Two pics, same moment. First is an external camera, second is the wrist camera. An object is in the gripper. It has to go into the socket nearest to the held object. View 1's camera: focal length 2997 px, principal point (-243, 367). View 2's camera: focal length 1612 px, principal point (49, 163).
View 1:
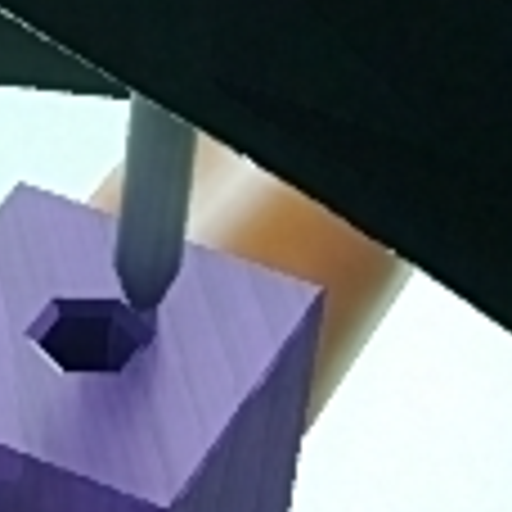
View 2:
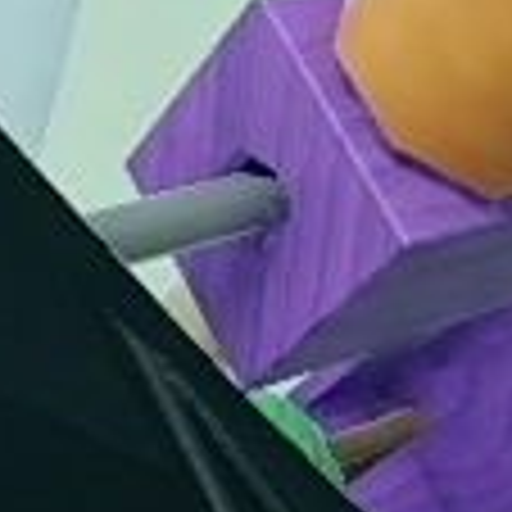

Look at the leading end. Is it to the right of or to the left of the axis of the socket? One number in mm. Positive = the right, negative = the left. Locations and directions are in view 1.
3
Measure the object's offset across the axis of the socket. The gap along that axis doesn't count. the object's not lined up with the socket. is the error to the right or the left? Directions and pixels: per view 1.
to the right
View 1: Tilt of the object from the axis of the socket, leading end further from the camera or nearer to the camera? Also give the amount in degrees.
0.5° further
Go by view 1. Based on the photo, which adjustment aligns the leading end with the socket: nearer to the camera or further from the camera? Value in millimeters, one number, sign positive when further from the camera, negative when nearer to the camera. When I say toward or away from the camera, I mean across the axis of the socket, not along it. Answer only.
-3
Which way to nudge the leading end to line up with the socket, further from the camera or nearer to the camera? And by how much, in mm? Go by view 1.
3 mm nearer
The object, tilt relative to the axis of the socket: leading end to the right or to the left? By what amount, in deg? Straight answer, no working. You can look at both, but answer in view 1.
0.3° left
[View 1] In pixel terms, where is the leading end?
(143, 302)
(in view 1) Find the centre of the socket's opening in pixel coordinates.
(89, 335)
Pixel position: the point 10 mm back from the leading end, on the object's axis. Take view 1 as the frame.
(158, 175)
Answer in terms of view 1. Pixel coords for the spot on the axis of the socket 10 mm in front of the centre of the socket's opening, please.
(101, 207)
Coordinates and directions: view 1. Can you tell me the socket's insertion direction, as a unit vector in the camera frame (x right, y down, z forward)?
[0.00, 0.75, 0.66]
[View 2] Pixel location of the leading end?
(280, 193)
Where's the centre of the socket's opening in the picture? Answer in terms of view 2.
(248, 200)
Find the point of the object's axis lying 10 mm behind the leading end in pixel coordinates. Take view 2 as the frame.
(172, 222)
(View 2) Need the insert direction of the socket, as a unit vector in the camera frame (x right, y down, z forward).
[0.83, -0.18, 0.53]
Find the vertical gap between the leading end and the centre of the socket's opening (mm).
0
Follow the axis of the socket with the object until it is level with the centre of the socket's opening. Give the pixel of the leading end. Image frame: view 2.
(285, 192)
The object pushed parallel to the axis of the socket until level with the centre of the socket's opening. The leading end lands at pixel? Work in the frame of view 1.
(142, 308)
